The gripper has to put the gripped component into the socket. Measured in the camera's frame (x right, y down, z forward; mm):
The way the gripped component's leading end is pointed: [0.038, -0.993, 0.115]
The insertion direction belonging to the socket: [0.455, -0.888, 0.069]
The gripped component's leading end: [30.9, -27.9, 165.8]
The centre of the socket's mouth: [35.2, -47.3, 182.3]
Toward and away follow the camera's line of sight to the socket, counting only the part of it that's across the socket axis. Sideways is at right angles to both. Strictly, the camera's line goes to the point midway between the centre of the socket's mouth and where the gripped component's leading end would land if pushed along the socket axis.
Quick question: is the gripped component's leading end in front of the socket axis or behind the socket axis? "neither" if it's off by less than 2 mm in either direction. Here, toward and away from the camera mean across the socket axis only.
in front

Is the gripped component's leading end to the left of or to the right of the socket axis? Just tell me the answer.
right

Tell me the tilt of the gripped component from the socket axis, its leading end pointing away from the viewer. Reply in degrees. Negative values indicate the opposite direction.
1.4

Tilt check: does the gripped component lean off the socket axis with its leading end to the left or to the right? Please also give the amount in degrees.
left, 24.9°
